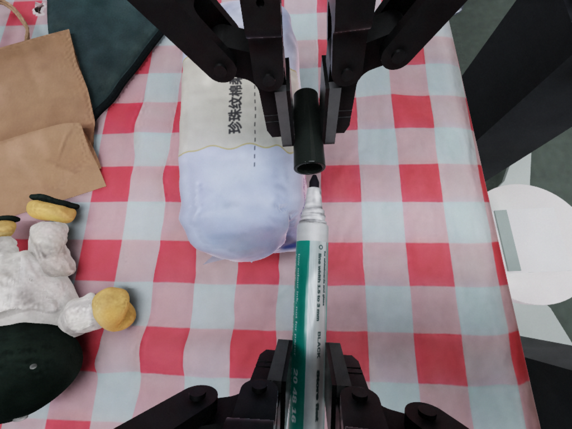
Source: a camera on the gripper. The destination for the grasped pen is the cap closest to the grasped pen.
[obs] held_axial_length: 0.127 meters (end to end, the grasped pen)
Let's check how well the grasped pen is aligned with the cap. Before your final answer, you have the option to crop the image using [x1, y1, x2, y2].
[260, 140, 360, 240]
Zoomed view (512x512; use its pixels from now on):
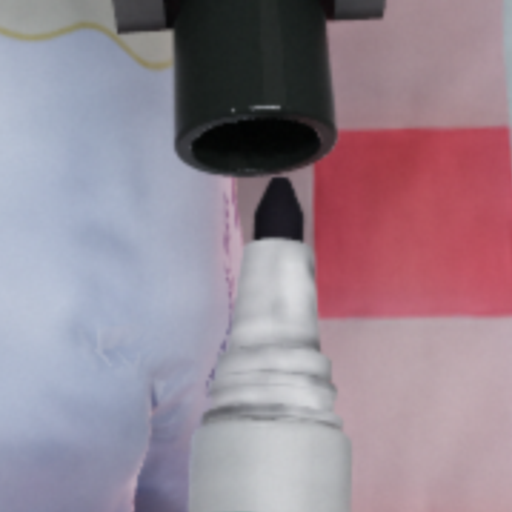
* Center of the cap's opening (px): [255, 146]
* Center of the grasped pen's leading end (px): [280, 178]
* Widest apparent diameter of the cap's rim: 128 px
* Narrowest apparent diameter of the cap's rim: 51 px
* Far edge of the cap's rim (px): [257, 171]
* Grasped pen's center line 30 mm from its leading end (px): [270, 469]
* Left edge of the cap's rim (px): [191, 150]
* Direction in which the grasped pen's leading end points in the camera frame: [0.05, -0.97, 0.22]
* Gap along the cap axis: 1.8 mm
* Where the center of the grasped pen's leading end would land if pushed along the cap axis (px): [279, 161]
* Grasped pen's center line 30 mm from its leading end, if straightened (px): [298, 466]
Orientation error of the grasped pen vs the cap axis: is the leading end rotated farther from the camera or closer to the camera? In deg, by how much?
Closer, 2.1 degrees
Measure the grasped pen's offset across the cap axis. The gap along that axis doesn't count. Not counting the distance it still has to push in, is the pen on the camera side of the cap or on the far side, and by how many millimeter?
On the far side, 4.3 mm.
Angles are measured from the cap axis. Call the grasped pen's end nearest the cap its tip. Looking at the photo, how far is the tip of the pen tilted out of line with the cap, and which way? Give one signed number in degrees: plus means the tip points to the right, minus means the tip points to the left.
5.1°
